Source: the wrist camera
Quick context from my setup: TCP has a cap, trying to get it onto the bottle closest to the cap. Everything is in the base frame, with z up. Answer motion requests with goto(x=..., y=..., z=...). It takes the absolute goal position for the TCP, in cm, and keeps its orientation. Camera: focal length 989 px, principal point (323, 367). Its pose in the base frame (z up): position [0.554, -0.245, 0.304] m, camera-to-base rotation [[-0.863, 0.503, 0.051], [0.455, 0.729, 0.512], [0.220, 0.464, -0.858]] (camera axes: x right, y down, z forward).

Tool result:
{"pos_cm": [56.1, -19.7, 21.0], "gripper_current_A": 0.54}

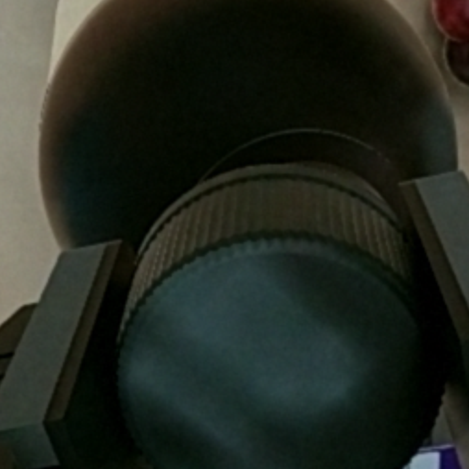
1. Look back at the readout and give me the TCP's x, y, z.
[56.1, -19.7, 21.0]
